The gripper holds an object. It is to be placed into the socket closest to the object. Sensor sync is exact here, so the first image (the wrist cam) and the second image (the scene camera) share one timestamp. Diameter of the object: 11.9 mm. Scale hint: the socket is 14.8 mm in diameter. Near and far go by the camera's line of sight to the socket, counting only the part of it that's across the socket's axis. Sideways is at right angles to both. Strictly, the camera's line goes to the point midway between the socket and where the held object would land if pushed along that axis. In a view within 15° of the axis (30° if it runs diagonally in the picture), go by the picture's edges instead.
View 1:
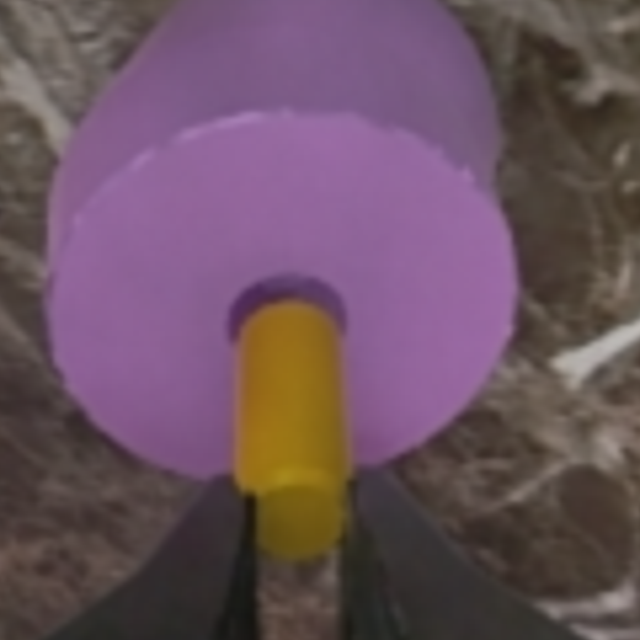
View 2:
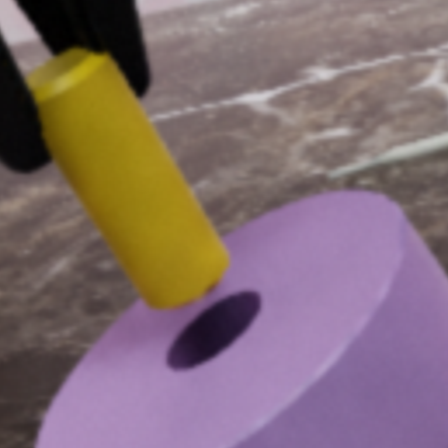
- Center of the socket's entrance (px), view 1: [287, 323]
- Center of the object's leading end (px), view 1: [289, 340]
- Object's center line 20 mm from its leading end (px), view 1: [293, 446]
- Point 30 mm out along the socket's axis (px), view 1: [315, 500]
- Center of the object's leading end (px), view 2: [191, 284]
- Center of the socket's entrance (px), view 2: [213, 329]
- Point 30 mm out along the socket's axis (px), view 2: [71, 148]
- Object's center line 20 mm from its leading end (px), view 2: [110, 153]
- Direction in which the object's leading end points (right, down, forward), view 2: [0.42, 0.80, 0.42]
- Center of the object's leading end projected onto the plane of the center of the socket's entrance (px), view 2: [229, 333]
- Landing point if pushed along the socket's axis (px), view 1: [282, 296]

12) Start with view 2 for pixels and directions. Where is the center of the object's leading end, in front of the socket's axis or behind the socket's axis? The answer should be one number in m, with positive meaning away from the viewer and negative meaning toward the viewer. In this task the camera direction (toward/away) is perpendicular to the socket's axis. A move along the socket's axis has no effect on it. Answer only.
-0.004

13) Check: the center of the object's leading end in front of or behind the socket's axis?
In front

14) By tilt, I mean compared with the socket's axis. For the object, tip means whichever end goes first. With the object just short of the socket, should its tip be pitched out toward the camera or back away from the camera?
Out toward the camera

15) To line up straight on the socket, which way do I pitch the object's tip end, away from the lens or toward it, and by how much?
Toward the lens, 5°

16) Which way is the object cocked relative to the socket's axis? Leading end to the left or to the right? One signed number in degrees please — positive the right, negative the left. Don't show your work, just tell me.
-6

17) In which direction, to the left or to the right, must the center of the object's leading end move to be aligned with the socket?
Left

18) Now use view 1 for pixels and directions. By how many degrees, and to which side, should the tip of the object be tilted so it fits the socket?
4° to the left

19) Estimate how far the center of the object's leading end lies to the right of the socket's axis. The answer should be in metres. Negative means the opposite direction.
0.000
